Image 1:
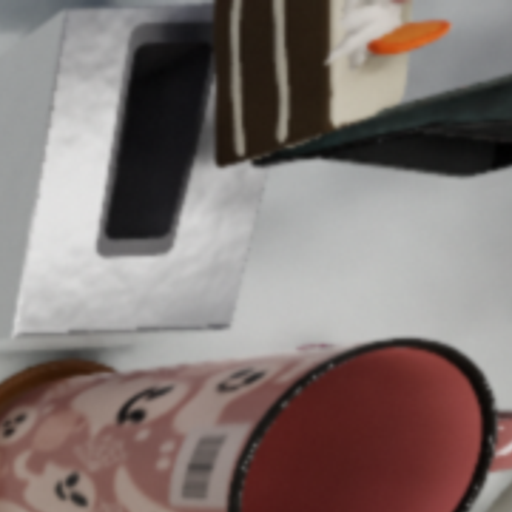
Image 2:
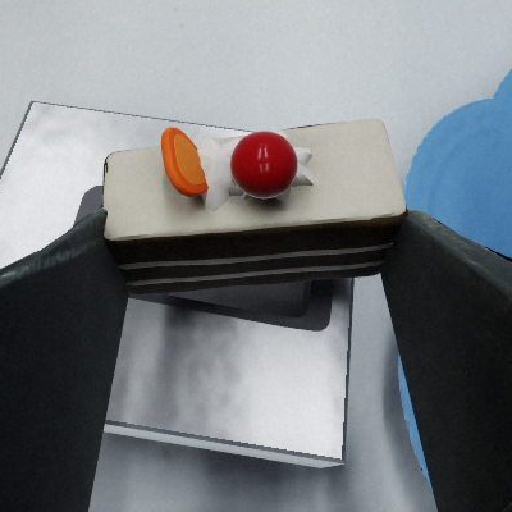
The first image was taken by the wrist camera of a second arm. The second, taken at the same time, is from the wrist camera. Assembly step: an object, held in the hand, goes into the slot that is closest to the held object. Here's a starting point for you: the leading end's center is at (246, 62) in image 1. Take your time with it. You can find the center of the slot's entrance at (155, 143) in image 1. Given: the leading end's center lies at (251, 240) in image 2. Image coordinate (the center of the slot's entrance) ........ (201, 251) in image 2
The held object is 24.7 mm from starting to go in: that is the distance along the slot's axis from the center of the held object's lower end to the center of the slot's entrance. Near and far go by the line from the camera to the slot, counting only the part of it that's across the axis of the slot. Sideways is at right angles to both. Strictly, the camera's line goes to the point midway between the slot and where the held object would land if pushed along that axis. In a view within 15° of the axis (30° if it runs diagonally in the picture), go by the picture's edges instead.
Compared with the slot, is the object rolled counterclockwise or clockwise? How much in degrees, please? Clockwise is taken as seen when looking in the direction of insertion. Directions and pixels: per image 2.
Counterclockwise, 14 degrees

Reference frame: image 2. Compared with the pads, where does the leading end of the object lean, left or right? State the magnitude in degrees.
Left, 1 degree

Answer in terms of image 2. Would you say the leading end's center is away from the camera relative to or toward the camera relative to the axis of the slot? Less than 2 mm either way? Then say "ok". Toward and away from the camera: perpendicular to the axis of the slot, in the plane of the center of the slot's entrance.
Toward

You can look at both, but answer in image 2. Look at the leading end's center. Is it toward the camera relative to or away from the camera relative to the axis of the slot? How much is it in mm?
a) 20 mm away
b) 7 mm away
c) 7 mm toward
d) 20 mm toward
c
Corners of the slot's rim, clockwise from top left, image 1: (136, 43), (214, 40), (173, 237), (99, 240)
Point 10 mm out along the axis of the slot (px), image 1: (183, 132)
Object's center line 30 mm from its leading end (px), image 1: (354, 10)
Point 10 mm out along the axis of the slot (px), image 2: (199, 240)
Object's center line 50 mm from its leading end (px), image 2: (251, 141)
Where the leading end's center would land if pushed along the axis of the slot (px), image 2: (249, 269)
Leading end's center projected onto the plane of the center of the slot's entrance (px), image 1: (172, 98)
